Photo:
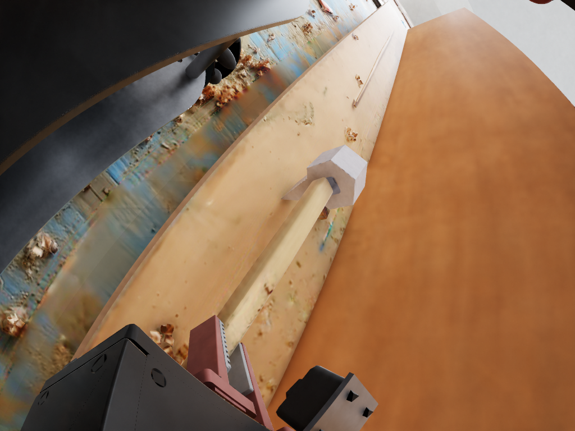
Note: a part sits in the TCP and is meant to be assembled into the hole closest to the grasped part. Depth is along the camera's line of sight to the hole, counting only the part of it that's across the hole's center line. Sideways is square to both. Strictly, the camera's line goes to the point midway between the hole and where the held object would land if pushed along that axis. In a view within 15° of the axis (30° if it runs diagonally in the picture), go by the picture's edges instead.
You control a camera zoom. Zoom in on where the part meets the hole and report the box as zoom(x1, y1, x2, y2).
zoom(280, 140, 380, 240)
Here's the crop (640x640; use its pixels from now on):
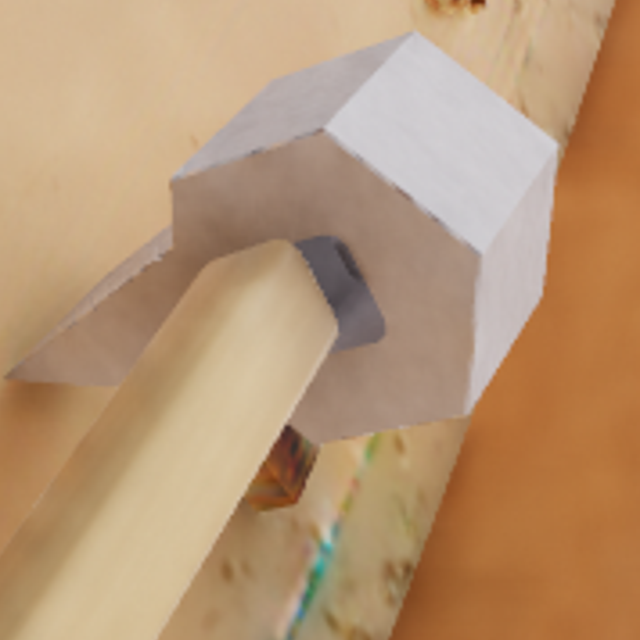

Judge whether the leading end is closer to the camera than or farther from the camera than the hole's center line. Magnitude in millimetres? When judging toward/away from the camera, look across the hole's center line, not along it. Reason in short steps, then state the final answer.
Leading end at (275, 292), hole at (318, 297)
Gap along the axis ≈ 8.9 mm
Pushed straight in, it lands at (298, 266)
Its miss has a component of 11.6 px closer to the camera
Scale that way ≈ 4.7 px/mm
Offset = 11.6 / 4.7 = 2.5 mm
Answer: 2.5 mm closer

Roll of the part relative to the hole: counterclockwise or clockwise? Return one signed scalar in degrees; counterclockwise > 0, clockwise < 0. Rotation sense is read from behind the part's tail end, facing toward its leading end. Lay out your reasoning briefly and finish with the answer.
Across its leading end, its midline runs from (249, 245) to (301, 338)
Matched to the hole, that would run from (249, 245) to (300, 338)
So it's rolled about 0°
Answer: 0

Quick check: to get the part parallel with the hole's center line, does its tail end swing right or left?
left

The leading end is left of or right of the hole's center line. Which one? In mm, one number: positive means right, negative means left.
-5.8

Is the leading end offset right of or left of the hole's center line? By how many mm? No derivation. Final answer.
5.8 mm left

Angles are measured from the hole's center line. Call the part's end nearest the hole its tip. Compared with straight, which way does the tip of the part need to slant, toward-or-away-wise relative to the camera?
Toward the camera

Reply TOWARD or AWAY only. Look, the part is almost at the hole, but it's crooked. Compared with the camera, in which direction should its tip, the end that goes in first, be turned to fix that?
TOWARD
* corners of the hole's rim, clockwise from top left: (243, 256), (339, 230), (394, 338), (298, 360)
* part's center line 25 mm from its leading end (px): (223, 374)
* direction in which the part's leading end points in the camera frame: [0.41, -0.57, 0.71]
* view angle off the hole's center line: 40°
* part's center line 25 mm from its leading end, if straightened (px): (205, 375)
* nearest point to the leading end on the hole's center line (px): (296, 324)
